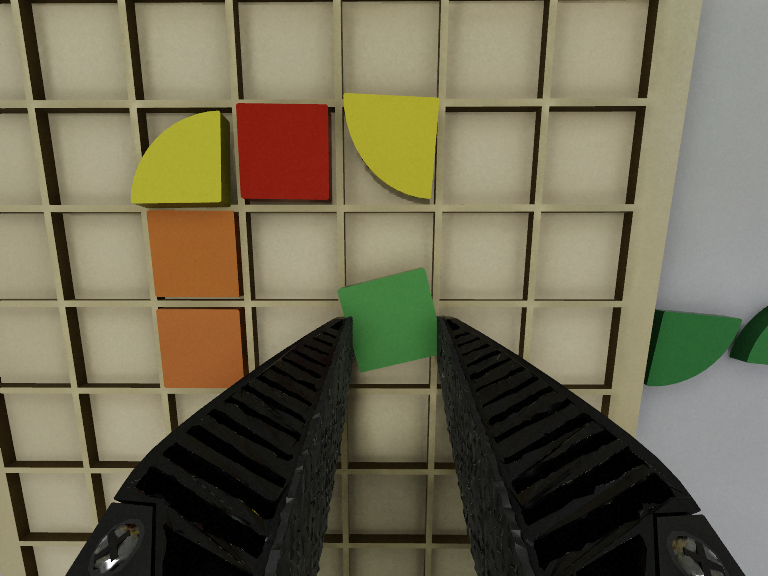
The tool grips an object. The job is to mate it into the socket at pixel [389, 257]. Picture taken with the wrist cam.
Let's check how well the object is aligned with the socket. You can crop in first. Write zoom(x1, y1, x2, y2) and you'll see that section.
zoom(250, 190, 550, 490)
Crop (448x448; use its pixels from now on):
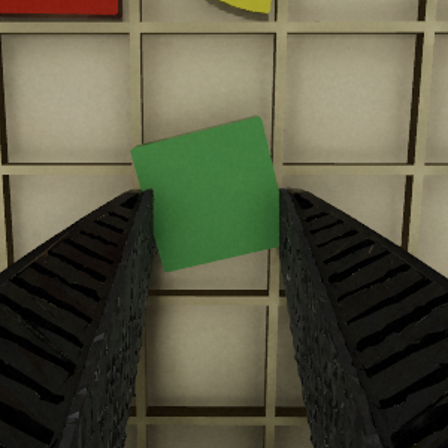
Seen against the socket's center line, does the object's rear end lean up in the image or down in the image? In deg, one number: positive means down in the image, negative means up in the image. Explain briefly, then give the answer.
Leading end at [211, 190]
10 mm back along its center line: [211, 204]
If it were straight, that would be at [212, 203]
The difference has a component of 0.4 px down in the image
At about 5.24 px/mm, that's 0.4 / 5.24 = 0.1 mm
Its rear end leans asin(0.1 / 10) = 1° that way, so its leading end points up in the image
Answer: 1
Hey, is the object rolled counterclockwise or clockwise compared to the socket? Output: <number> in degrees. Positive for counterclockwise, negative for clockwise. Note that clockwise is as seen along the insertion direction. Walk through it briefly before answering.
Across its leading end, its midline runs from [151, 205] to [273, 176]
Matched to the socket, that would run from [148, 190] to [274, 191]
So it's rolled about 15° counterclockwise
Answer: 15
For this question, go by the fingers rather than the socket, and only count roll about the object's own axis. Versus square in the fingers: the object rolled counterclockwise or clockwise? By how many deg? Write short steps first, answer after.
Across its leading end, its midline runs from [151, 205] to [273, 176]
Square in the fingers, that would run from [148, 191] to [274, 190]
So it's rolled about 14° counterclockwise
Answer: 14° counterclockwise
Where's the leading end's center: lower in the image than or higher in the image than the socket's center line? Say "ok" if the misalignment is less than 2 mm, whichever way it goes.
Lower
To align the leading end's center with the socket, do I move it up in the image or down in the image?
Up
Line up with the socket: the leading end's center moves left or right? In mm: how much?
0.8 mm left
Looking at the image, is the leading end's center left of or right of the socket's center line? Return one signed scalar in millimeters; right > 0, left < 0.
0.8
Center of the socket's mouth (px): [207, 100]
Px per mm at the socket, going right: 4.8
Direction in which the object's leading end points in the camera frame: [0.03, -0.14, 0.99]
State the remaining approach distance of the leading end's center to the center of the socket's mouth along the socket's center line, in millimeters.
Hard to tell from nearly end-on: roughly 1 to 12 mm. A look from the side would settle it.
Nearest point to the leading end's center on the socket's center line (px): [207, 100]
